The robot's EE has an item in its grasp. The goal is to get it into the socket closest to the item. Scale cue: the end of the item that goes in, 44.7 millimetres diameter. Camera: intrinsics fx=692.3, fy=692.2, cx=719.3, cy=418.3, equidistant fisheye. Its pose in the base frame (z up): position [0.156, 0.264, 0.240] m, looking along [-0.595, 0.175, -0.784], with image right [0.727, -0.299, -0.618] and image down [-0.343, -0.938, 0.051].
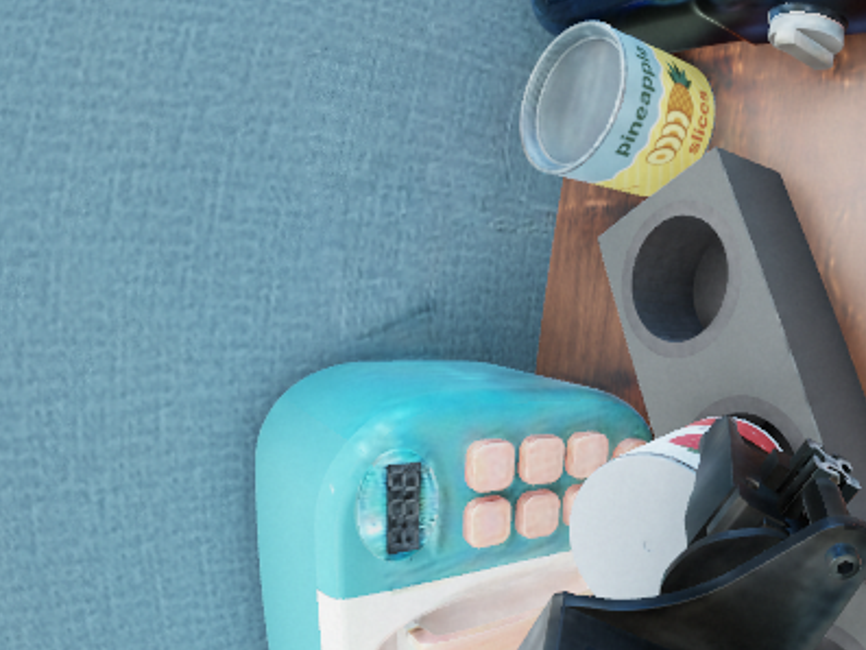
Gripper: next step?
Swing the item's rear end 10 degrees up in the image and 18 degrees farther from the camera, pivoting on its leading end. Shift the item 2.0 mm farther from the camera. Then guide it straight in.
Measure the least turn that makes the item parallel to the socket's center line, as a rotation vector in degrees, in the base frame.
[-13, -16, 0]
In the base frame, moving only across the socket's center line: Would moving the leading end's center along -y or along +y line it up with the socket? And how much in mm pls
0.1 mm +y
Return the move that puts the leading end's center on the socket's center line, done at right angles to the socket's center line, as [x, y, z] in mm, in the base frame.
[-2.0, 0.1, 0.0]
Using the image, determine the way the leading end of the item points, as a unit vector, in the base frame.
[-0.27, 0.22, -0.94]
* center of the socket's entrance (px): [742, 481]
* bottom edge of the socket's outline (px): [756, 549]
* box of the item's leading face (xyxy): [662, 415, 794, 549]
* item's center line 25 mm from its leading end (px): [699, 506]
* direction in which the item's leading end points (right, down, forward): [0.32, -0.16, 0.94]
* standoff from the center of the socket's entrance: 11.0 mm
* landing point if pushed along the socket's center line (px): [746, 480]
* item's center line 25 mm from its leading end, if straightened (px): [673, 495]
